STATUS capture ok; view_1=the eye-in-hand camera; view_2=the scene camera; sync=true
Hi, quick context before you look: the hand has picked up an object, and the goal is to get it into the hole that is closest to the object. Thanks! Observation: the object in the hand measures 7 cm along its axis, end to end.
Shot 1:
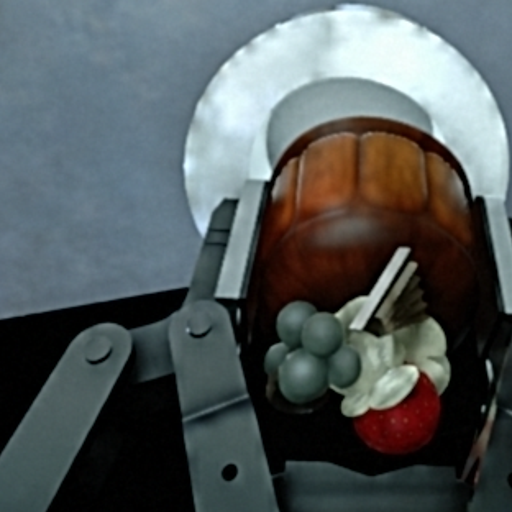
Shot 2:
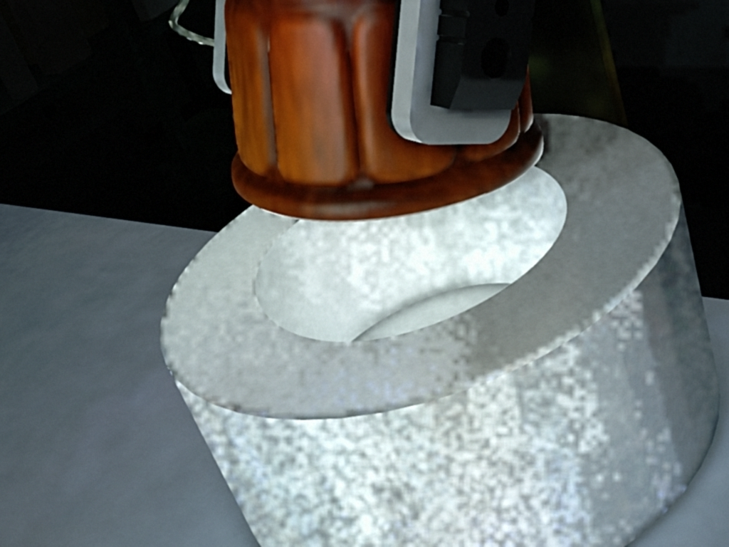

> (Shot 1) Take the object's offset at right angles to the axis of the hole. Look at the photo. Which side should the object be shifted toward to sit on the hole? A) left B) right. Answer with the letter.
A
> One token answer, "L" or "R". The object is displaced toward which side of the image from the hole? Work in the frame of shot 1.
R
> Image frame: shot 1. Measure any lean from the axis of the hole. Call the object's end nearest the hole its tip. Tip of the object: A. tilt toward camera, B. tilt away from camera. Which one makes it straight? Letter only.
B
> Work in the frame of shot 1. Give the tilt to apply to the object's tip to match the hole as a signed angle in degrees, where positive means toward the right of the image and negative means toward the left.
-3.2°
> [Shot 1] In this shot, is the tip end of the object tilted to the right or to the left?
It's tilted to the right.
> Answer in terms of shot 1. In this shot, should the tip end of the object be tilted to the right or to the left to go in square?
It should be tilted to the left.
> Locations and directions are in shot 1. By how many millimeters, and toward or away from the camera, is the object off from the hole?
5.9 mm away from the camera.
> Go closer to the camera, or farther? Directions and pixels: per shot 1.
Closer.
